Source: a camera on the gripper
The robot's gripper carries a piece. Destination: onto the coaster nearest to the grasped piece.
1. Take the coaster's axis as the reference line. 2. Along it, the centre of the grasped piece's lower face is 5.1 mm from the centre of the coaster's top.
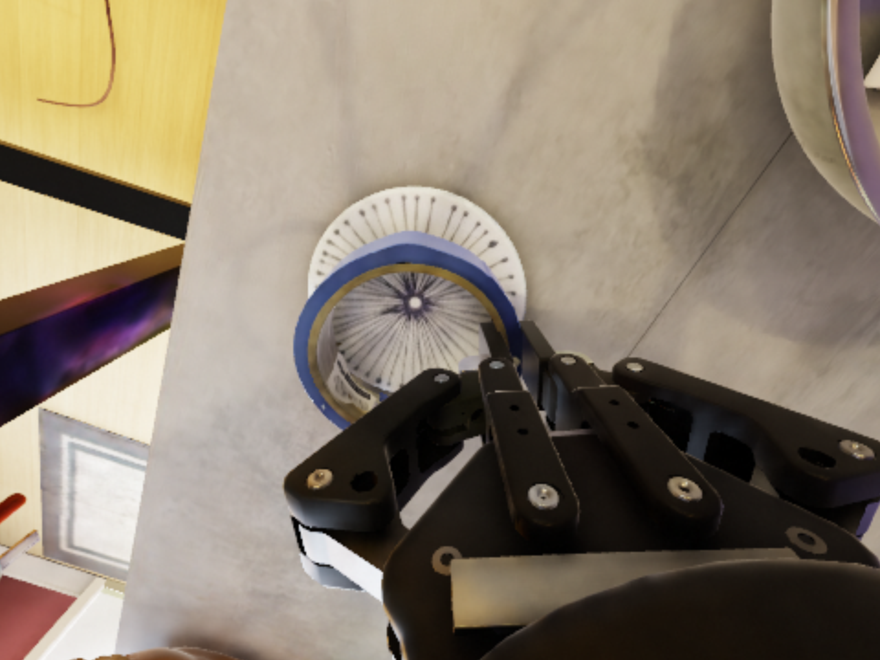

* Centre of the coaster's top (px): [415, 304]
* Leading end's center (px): [412, 332]
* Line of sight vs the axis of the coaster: 22 deg
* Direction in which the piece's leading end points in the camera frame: [-0.03, -0.39, 0.92]
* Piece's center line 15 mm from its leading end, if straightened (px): [407, 346]
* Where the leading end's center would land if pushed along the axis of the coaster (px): [413, 327]
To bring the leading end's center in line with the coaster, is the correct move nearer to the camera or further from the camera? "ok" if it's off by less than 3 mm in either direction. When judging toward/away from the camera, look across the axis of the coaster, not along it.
Nearer
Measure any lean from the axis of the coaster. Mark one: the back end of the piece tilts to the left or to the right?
right
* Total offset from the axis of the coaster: 1.2 cm
